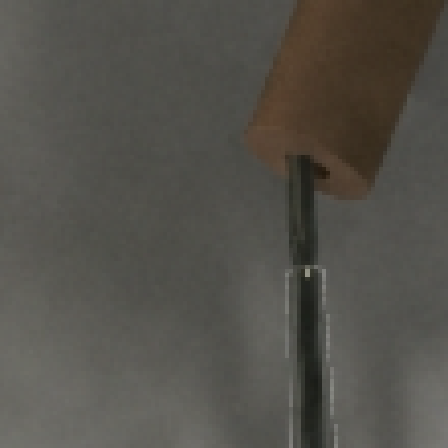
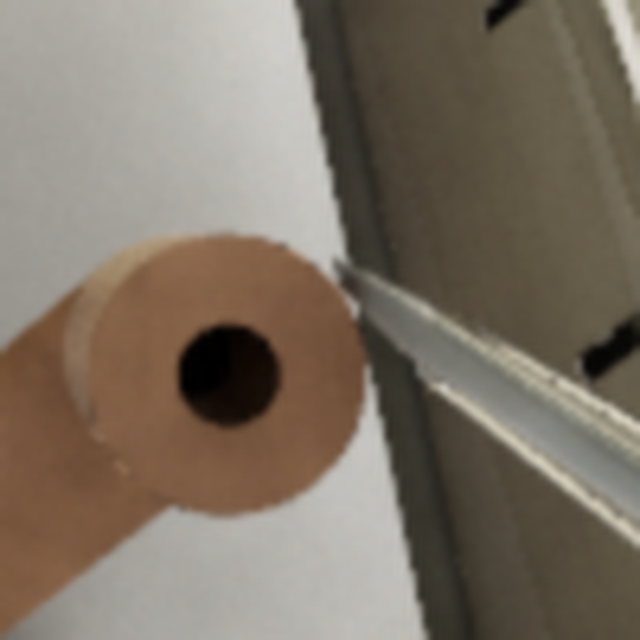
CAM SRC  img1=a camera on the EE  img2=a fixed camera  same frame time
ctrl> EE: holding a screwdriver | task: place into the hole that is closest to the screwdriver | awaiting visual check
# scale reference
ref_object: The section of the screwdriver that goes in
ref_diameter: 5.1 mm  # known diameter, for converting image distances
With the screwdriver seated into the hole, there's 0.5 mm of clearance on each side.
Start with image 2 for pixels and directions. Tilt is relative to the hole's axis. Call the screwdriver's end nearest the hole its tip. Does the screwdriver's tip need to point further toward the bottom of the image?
Yes
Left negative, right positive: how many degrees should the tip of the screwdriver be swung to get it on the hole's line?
18.0°
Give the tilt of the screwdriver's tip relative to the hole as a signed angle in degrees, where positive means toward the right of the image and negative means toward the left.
-18.0°
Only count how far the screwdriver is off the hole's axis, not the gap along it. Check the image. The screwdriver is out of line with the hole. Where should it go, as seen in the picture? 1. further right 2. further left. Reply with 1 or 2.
2
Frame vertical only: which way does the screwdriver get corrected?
Toward the bottom
